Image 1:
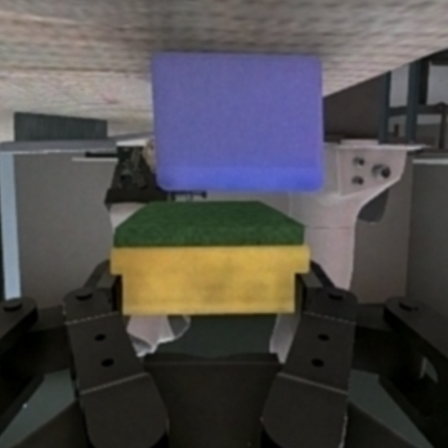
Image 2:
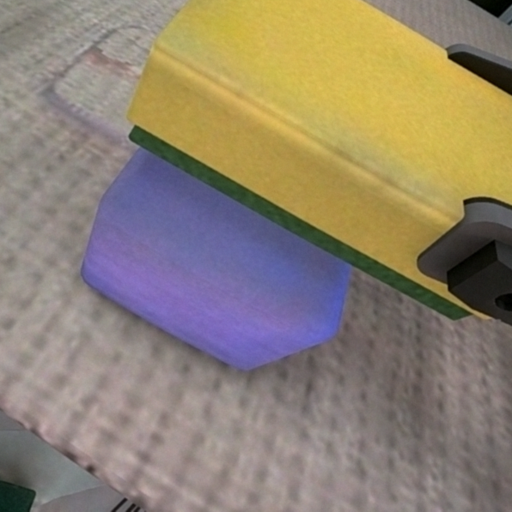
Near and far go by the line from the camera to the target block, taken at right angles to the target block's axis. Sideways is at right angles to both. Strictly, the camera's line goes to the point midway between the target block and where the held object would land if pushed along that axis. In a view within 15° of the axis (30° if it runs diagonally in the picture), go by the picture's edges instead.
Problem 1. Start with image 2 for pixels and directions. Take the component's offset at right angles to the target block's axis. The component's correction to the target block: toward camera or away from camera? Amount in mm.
Toward camera, 15.8 mm.

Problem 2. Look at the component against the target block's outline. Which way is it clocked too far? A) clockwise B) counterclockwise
B

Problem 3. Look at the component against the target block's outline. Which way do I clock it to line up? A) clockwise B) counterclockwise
A

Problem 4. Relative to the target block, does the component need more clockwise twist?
Yes.

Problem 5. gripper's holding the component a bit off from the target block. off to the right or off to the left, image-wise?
to the right
